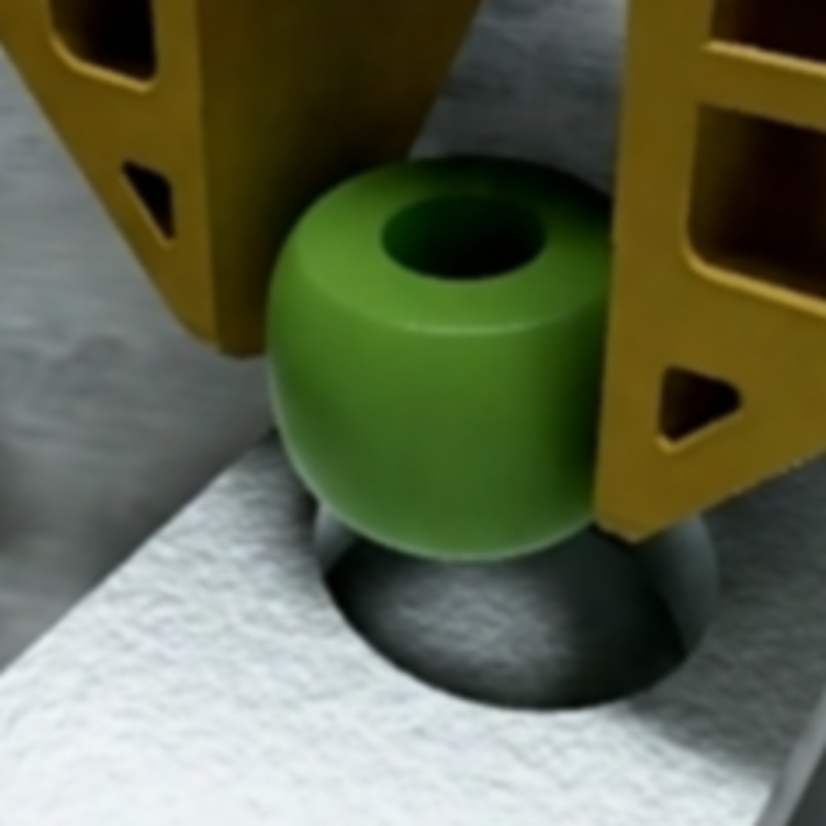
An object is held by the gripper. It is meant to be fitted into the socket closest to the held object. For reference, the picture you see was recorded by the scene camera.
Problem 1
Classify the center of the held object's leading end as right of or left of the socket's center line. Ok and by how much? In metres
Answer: Left, 0.0050 m
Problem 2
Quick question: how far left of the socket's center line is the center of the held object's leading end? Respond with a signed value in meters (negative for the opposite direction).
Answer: 0.0050
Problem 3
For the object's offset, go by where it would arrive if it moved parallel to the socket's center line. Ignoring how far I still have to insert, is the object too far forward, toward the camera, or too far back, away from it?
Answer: It's too far back.
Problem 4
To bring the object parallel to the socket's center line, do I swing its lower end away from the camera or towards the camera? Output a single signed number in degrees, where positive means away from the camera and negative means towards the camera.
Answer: 3
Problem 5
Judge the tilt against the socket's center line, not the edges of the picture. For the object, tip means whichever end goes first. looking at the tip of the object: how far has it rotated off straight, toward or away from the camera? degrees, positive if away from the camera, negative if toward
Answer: -3°
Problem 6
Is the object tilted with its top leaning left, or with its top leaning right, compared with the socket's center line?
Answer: Left
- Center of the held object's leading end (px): (465, 453)
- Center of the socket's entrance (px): (515, 543)
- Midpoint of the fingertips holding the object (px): (450, 426)
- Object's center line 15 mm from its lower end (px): (463, 290)
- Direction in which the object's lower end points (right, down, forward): [0.06, 0.83, 0.56]
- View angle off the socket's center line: 43°
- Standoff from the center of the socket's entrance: 0.0069 m
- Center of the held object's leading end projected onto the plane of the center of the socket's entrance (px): (455, 515)
